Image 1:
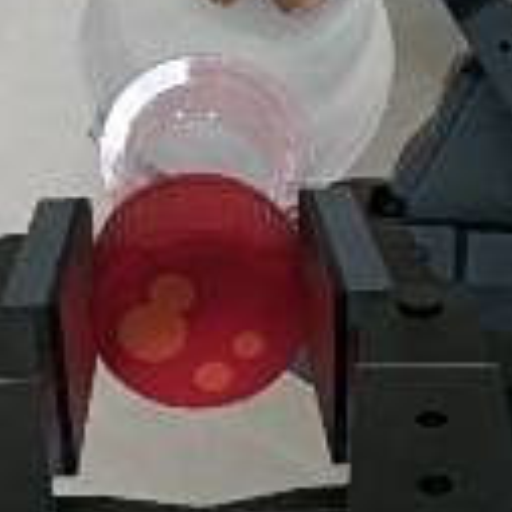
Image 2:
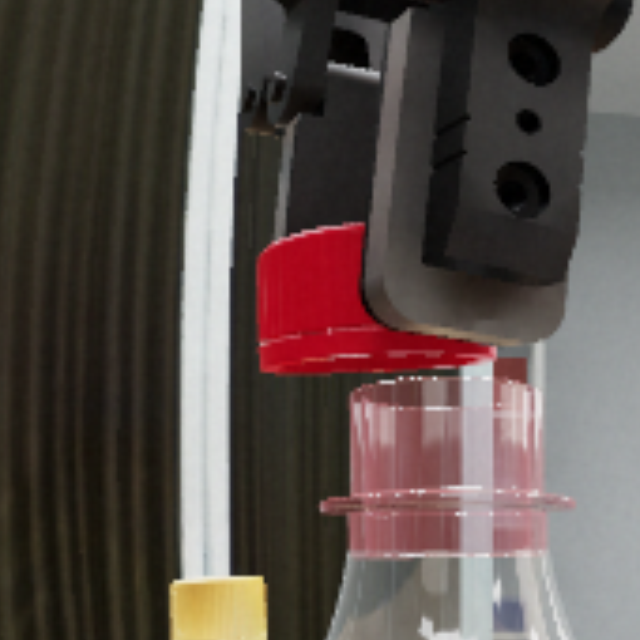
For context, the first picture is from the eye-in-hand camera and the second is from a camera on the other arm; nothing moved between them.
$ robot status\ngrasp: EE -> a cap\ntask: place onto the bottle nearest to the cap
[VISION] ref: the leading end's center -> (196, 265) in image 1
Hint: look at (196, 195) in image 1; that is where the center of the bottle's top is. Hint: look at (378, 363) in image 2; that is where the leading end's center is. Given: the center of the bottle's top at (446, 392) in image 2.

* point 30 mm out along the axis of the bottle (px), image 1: (175, 290)
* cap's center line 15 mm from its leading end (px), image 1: (200, 323)
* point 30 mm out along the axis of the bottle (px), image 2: (446, 186)
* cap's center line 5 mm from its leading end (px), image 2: (377, 325)
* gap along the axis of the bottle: 3.2 mm
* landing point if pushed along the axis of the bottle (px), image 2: (378, 387)
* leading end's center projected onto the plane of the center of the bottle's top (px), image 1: (198, 256)
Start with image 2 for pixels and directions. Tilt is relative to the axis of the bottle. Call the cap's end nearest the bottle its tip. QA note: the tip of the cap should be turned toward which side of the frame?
Left
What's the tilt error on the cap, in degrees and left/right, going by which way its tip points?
2° right
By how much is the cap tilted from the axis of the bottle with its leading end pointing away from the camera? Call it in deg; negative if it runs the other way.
8
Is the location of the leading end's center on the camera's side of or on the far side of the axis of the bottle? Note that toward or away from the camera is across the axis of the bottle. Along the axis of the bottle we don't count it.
camera's side
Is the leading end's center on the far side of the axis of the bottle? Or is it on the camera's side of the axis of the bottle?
camera's side
